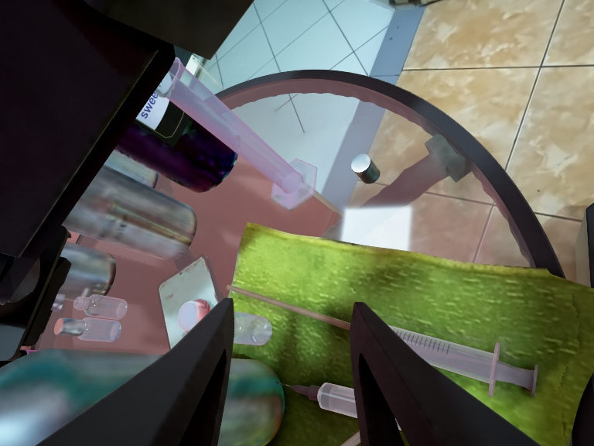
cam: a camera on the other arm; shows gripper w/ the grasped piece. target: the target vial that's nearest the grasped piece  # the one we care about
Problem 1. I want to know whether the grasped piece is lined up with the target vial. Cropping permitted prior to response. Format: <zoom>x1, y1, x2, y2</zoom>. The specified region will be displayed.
<zoom>20, 260, 120, 360</zoom>
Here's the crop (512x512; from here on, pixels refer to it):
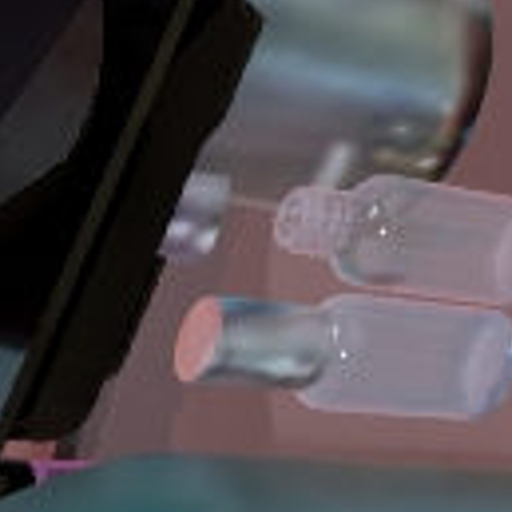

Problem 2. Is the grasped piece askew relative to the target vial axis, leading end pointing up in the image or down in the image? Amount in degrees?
Up, 1.9°

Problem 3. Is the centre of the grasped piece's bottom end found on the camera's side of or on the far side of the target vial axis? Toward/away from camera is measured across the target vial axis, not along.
Camera's side

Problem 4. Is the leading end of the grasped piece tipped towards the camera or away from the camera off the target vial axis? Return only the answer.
Towards

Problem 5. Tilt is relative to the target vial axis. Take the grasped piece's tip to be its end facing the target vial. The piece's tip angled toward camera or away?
toward

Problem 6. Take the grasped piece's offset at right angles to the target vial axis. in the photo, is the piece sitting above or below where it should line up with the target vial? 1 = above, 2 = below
2

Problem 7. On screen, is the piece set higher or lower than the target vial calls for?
lower

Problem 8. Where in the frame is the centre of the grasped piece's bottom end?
x=216, y=220

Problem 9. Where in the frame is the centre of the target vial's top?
x=291, y=217

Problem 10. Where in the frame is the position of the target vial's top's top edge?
x=301, y=186

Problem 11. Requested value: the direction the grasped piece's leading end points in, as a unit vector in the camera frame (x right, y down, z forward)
[0.78, 0.27, 0.56]

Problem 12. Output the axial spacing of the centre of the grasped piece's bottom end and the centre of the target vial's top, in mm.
17 mm

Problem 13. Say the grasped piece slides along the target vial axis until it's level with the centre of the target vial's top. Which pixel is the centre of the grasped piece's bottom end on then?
x=303, y=233
